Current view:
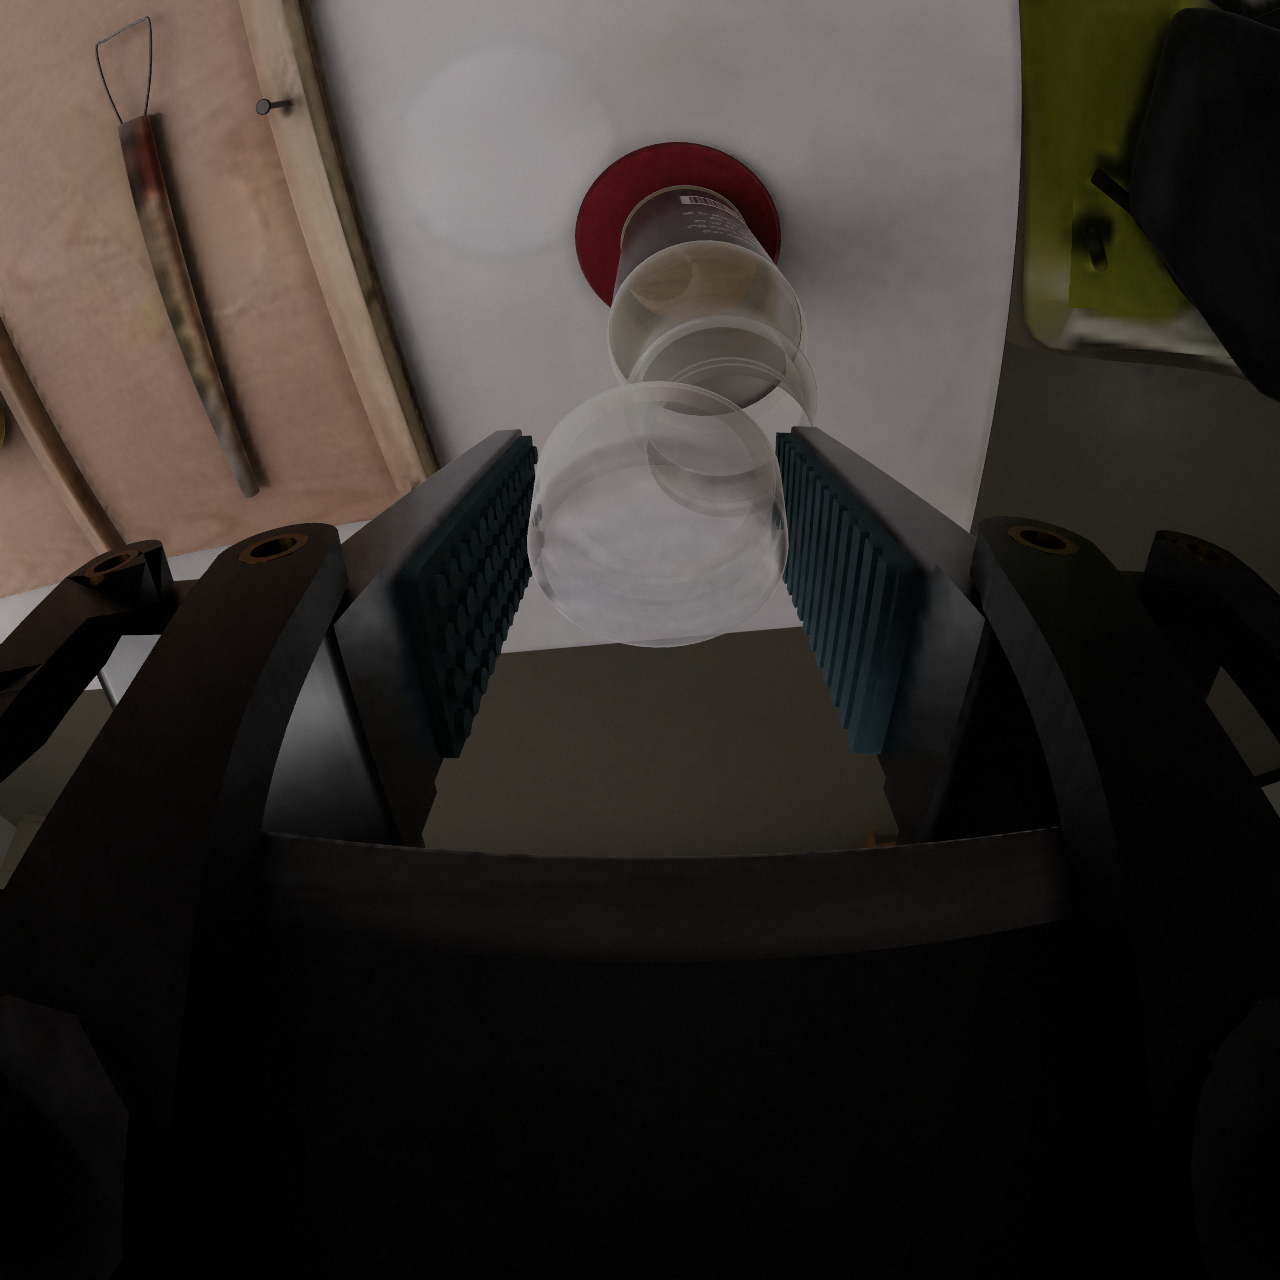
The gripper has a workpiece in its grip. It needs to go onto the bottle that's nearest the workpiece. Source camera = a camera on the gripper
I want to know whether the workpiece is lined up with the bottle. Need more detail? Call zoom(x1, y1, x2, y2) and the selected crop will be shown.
zoom(330, 170, 870, 710)
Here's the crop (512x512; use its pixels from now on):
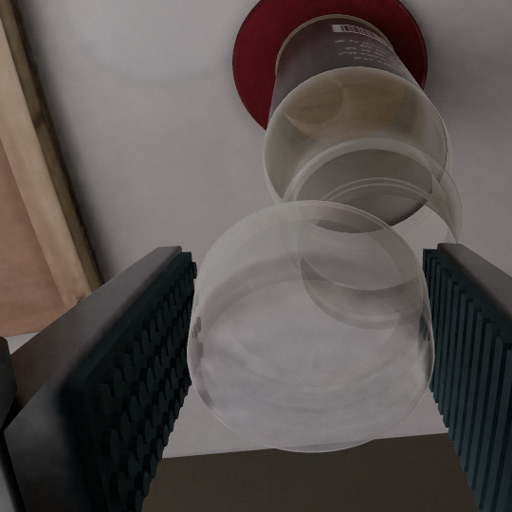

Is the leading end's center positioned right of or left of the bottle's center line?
left

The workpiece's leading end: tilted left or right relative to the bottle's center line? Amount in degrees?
right, 1°
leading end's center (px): (311, 301)
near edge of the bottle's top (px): (373, 184)
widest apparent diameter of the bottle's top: 162 px
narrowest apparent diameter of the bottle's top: 137 px
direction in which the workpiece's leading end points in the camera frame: [0.03, -0.74, 0.67]
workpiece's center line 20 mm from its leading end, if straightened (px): (312, 372)
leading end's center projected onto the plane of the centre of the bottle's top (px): (310, 258)
